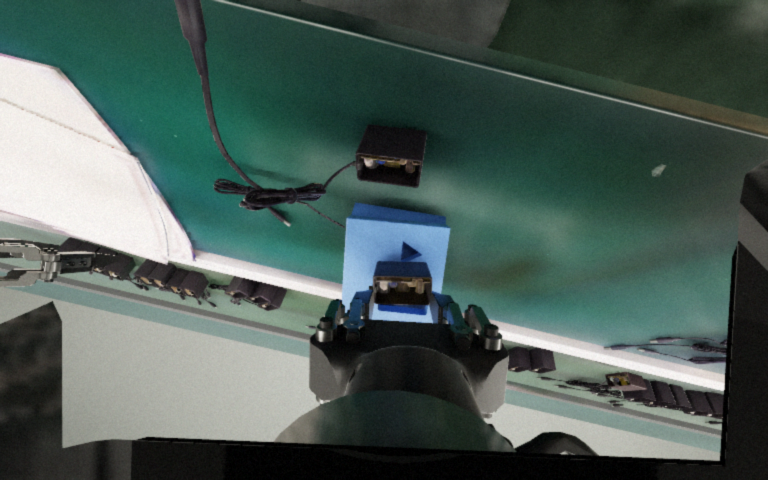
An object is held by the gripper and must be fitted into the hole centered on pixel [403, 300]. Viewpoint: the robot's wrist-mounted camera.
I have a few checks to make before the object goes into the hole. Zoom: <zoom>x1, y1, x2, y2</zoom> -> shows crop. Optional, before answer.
<zoom>310, 200, 460, 350</zoom>
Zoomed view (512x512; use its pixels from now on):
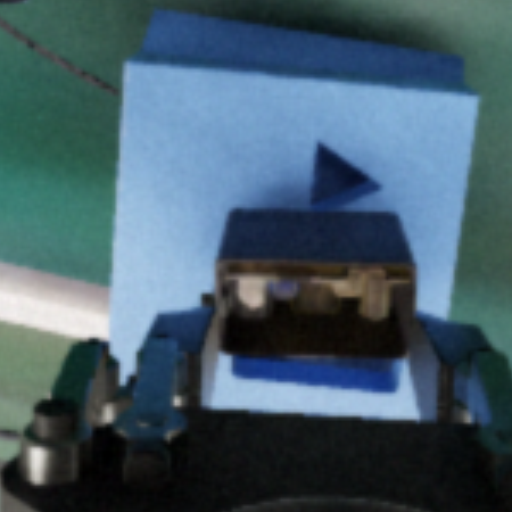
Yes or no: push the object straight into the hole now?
No. Tilt the object's back end 2.1 degrees toward the camera, pivoting on its leading end. Turn it 4.6 degrees clockwise, as seen from its back end. Move the object 30.2 mm away from the camera. Then slide it straight in.
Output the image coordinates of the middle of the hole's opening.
(318, 343)
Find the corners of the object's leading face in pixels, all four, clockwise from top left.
(227, 206), (401, 210), (396, 296), (226, 291)
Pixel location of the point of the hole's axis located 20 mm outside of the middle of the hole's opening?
(320, 373)
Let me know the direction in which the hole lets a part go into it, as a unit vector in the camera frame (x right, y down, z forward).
[0.05, -0.20, 0.98]
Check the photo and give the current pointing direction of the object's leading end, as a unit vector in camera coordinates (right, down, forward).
[0.05, -0.23, 0.97]
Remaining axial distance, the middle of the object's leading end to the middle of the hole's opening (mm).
4.1 mm
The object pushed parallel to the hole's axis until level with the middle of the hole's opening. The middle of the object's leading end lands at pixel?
(312, 247)
